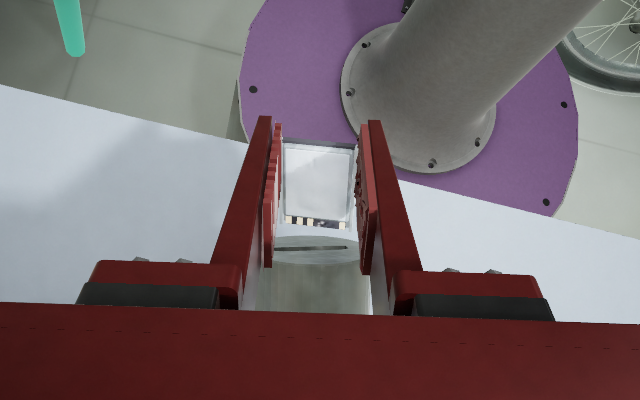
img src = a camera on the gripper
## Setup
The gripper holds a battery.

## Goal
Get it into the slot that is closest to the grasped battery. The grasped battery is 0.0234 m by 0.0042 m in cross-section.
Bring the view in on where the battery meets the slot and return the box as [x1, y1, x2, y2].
[220, 120, 390, 290]
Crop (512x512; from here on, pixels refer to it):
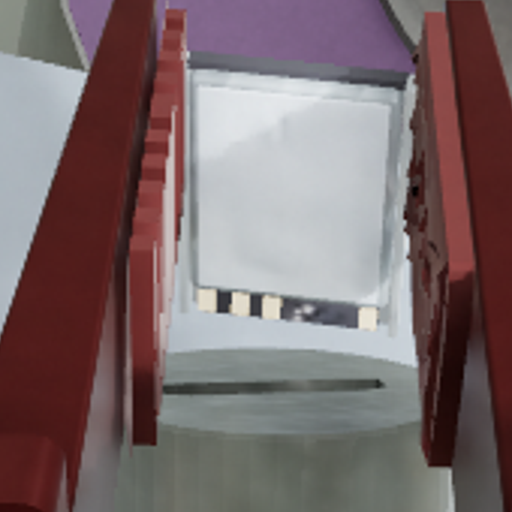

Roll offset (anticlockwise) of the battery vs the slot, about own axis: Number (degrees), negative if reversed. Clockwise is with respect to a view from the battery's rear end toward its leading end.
-20.7

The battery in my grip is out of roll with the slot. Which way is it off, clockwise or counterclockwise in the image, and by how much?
Clockwise, by 20.7°.

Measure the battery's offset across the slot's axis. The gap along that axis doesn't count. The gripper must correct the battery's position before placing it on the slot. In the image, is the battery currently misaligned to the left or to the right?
To the right

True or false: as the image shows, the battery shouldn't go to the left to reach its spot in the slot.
False

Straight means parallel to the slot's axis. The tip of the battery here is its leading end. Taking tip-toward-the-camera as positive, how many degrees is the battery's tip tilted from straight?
-26.7 degrees

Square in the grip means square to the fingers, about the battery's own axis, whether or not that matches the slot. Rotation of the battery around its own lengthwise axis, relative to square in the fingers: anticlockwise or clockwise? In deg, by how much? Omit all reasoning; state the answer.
7.8 degrees clockwise
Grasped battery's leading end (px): (289,319)
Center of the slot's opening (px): (273,386)
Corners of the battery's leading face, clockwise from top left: (184,298), (399,322), (396,340), (178,316)
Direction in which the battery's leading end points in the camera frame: [-0.03, 0.81, 0.59]
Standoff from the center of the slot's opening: 8 mm
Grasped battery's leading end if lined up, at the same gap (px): (275,318)
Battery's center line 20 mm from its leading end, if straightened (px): (293,132)
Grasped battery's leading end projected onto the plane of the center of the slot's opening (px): (287,387)
